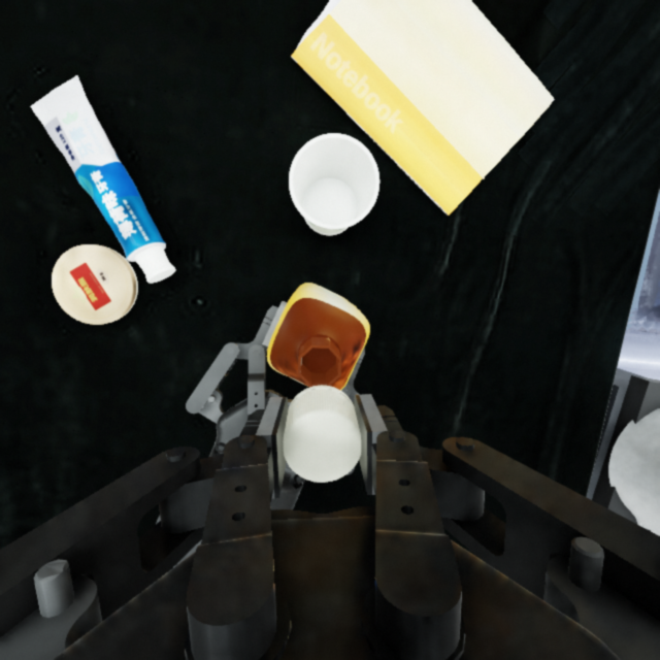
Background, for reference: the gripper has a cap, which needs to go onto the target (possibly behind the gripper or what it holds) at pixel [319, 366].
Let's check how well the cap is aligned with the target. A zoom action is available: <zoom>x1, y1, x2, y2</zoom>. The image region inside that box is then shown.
<zoom>250, 320, 400, 470</zoom>
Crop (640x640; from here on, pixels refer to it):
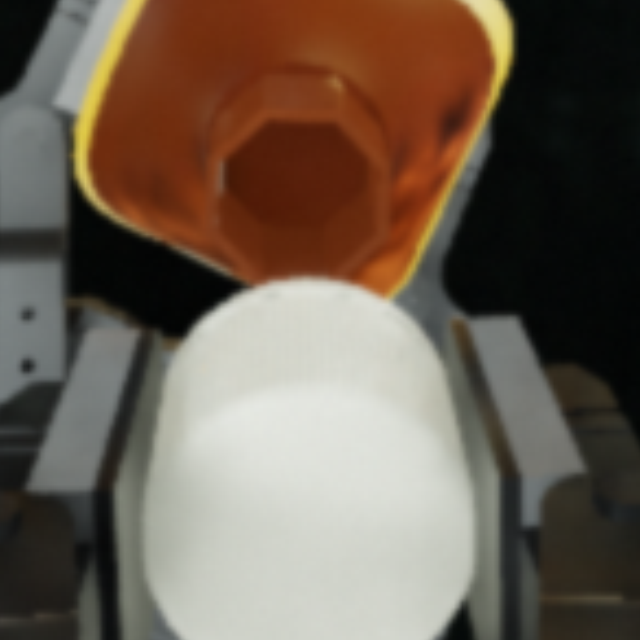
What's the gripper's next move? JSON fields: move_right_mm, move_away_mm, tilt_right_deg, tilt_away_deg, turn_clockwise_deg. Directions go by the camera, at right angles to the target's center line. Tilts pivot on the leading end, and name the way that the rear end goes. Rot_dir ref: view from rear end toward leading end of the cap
{"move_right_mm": 0.0, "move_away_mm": -13.8, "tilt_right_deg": 0, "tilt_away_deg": -2, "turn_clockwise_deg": 0}
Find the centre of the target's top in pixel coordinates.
(297, 199)
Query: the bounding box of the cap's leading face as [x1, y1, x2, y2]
[160, 278, 450, 548]
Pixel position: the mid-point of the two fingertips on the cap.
(306, 446)
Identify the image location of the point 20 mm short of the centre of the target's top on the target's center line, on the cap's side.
(299, 248)
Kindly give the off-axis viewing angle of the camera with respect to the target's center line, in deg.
15
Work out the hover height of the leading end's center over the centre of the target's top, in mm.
31.6
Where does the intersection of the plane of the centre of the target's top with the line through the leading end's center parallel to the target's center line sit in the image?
(301, 311)
